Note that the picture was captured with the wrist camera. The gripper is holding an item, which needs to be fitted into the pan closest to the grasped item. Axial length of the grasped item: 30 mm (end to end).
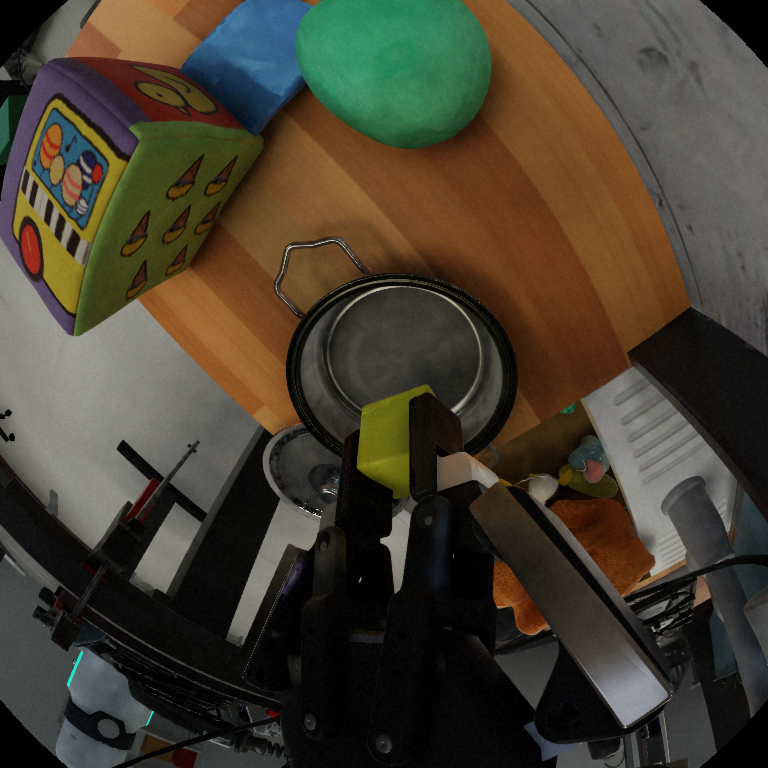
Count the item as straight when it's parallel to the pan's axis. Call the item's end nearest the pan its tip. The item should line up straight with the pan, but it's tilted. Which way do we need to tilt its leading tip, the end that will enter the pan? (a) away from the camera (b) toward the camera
a
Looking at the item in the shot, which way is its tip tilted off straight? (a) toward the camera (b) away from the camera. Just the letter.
a
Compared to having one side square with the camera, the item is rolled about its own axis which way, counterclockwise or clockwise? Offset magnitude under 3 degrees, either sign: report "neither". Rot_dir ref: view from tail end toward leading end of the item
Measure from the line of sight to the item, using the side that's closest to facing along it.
counterclockwise
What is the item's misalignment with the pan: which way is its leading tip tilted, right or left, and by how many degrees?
Left, 5 degrees
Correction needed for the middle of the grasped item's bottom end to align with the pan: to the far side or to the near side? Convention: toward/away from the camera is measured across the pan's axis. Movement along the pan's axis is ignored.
near side
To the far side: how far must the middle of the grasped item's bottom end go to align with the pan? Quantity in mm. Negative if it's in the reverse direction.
-5.9
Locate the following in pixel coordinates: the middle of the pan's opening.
(399, 391)
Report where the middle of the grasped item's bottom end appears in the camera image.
(409, 415)
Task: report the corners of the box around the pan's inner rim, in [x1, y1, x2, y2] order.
[289, 279, 513, 472]
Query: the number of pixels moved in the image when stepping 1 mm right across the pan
2.4
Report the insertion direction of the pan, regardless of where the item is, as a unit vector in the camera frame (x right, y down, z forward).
[0.11, -0.51, 0.85]
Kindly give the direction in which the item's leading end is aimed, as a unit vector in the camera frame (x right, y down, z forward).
[0.04, -0.71, 0.70]
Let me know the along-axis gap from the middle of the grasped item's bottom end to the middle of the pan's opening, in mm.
7.5
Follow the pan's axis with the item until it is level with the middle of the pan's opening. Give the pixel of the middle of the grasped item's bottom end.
(410, 404)
